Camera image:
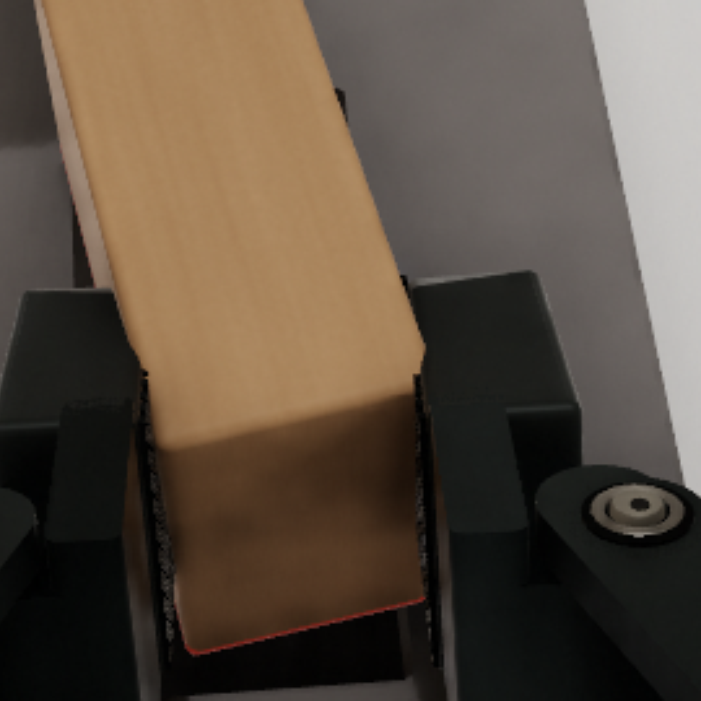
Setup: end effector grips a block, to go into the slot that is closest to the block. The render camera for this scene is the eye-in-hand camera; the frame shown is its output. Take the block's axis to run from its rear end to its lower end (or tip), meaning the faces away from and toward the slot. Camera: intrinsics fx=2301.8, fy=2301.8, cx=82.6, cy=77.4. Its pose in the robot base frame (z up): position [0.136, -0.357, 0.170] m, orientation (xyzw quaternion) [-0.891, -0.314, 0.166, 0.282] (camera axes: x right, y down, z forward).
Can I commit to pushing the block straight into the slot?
Not yet. Roll the block 10° clockwise, as seen from its rear end. Then push it straight in.

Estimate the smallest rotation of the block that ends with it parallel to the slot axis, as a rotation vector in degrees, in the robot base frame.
[1, -1, 0]

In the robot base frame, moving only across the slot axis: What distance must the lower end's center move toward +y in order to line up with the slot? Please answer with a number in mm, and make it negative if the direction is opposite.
-1

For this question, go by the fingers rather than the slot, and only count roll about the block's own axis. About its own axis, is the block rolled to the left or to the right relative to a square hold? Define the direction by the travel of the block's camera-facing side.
Right

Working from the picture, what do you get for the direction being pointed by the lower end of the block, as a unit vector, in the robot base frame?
[-0.01, -0.01, -1.00]

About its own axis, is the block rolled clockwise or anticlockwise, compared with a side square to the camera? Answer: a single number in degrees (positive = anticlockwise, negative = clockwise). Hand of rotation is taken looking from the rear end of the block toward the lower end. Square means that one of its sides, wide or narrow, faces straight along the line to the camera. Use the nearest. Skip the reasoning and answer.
9
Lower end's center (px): (230, 355)
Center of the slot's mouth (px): (225, 368)
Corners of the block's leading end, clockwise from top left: (58, 143), (265, 96), (431, 603), (188, 661)
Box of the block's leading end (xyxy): [58, 96, 431, 661]
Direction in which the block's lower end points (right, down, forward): [0.10, 0.61, 0.79]
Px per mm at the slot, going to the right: 13.5
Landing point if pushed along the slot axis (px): (231, 364)
